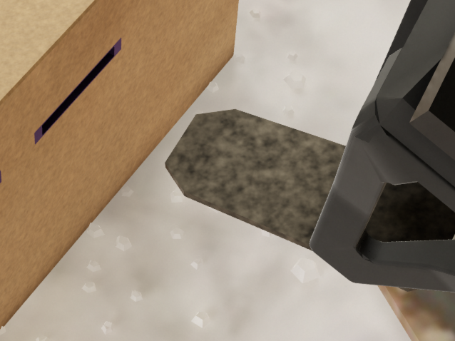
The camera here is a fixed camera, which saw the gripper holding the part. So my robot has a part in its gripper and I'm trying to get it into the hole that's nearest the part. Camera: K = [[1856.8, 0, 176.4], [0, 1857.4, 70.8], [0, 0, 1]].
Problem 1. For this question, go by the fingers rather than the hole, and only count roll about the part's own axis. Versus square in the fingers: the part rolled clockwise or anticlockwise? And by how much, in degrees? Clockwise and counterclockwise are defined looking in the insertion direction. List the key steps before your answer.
Across its leading end, its midline runs from (163, 168) to (198, 113)
Square in the fingers, that would run from (163, 166) to (198, 115)
So it's rolled about 3° anticlockwise
So: Anticlockwise, 3°

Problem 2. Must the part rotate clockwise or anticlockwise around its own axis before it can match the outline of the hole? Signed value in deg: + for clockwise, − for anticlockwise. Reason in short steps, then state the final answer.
Across its leading end, its midline runs from (163, 168) to (198, 113)
Matched to the hole, that would run from (163, 166) to (198, 115)
So it's rolled about 4° anticlockwise
So: 4

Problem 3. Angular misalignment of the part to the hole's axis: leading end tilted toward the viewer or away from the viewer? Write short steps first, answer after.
If it were straight, the part would be seen about 72° from end-on
It's seen about 70° from end-on
Its rear end leans 72 - 70 = 2° toward the viewer, so its leading end points away from the viewer
So: Away

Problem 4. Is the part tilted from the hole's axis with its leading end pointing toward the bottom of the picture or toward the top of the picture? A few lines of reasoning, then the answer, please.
Leading end at (180, 140)
50 mm back along its center line: (370, 212)
If it were straight, that would be at (361, 238)
The difference has a component of 26.8 px toward the top of the picture
At about 4.31 px/mm, that's 26.8 / 4.31 = 6.2 mm
Its rear end leans asin(6.2 / 50) = 7° that way, so its leading end points toward the bottom of the picture
So: Down
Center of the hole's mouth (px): (78, 89)
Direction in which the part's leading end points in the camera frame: [-0.88, -0.32, 0.35]
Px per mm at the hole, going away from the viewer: 1.5
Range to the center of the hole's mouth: 45.9 cm
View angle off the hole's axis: 69°
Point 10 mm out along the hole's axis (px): (112, 108)

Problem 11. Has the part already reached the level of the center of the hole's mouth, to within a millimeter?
No
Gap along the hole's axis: 29.9 mm
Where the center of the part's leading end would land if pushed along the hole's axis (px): (79, 85)
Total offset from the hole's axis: 1.6 mm
